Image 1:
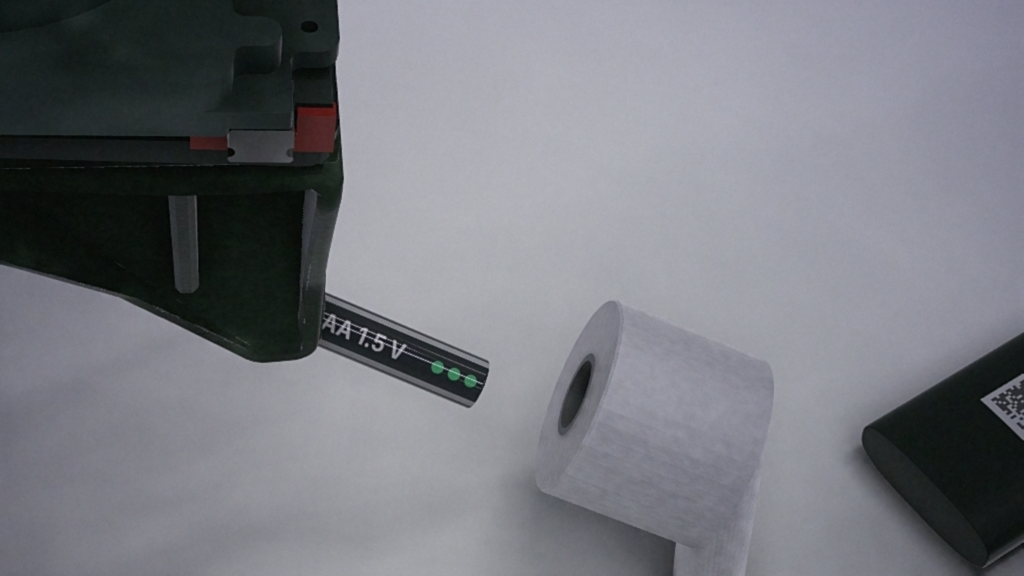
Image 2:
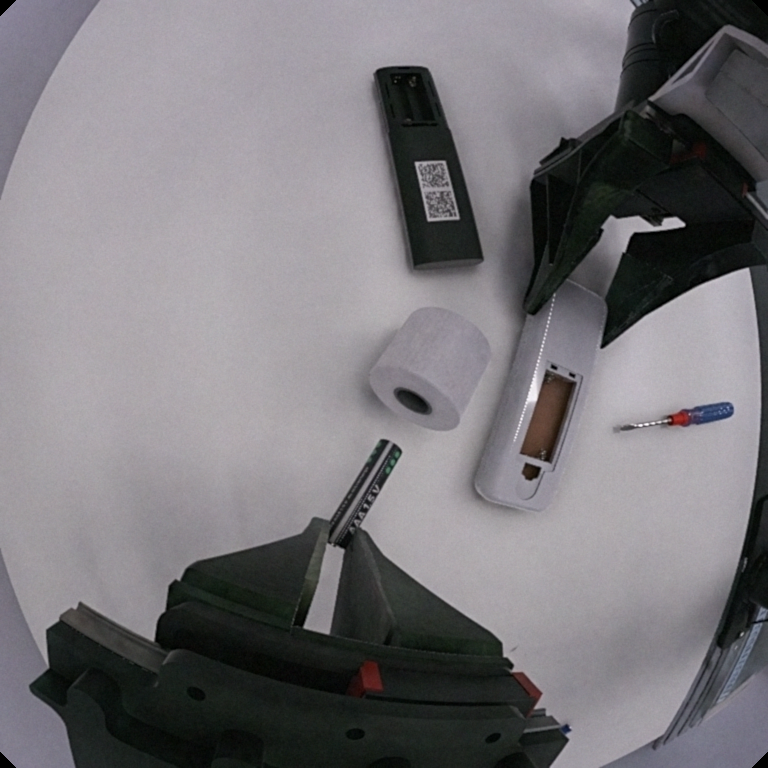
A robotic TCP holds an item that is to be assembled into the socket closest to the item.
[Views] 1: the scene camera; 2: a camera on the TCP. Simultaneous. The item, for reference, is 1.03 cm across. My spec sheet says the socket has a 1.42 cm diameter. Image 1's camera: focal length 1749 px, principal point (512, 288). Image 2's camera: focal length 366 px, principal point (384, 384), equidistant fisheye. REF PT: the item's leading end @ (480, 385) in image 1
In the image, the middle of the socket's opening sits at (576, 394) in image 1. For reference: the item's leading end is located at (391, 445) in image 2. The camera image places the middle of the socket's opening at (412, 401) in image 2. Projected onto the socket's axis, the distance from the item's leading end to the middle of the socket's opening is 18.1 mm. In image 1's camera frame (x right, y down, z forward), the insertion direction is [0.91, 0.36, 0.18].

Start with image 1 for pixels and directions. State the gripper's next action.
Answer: Tilt the item's tail end 3° farther from the camera, pivoting on its leading end. Move the item 5.2 mm up in the image and 2.3 mm closer to the camera. Then push it straight in.
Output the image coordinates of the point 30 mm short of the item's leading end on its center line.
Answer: (339, 326)
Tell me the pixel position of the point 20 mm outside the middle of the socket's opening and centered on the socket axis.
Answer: (482, 357)
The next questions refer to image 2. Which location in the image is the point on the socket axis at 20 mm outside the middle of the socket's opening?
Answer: (386, 443)
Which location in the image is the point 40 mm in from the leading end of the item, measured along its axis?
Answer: (337, 535)
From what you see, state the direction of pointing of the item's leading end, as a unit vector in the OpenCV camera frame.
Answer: [0.48, -0.74, 0.46]
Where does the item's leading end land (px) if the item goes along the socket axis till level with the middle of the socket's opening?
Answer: (413, 408)
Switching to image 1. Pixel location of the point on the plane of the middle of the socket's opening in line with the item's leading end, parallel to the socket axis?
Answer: (564, 417)
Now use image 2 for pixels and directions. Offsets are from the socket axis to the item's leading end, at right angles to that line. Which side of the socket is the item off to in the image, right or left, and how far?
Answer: Right, 1.9 mm
